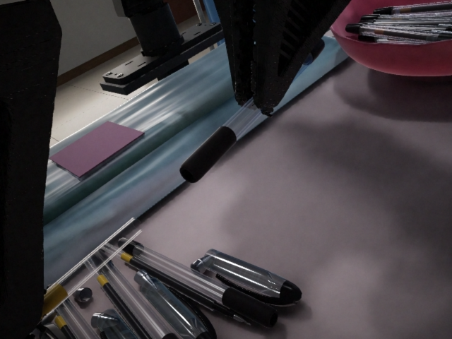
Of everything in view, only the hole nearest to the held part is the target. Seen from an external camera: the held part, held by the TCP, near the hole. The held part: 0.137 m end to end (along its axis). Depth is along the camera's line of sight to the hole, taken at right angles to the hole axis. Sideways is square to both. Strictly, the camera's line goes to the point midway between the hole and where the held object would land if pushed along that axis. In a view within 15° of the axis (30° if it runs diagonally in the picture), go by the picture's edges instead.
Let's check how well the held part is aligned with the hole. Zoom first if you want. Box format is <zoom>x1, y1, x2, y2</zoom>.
<zoom>20, 110, 240, 330</zoom>
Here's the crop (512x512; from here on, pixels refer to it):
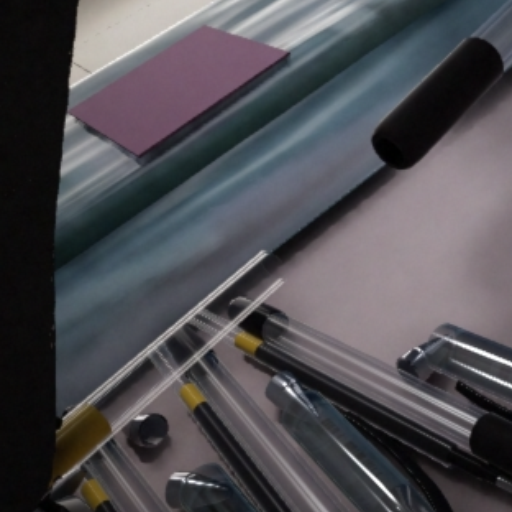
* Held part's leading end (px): (273, 266)
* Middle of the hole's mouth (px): (390, 151)
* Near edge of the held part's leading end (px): (280, 259)
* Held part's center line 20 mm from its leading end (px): (168, 357)
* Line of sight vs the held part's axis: 62°
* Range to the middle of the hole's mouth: 14.6 cm
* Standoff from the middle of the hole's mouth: 28.9 mm
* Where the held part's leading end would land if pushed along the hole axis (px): (389, 139)
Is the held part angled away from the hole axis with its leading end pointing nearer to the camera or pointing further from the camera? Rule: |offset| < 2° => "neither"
Further
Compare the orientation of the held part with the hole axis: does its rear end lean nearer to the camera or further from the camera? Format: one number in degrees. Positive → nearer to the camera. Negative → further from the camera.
10
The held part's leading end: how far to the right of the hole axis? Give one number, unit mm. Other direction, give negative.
-1.5
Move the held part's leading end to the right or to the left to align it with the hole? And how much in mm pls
1.5 mm right
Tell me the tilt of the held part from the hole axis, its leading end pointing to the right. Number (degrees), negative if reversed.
6
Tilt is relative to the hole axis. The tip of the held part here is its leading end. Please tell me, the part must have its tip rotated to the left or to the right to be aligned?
To the left.
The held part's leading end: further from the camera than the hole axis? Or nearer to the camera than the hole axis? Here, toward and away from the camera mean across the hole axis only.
Nearer
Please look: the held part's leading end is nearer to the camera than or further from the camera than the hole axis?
Nearer
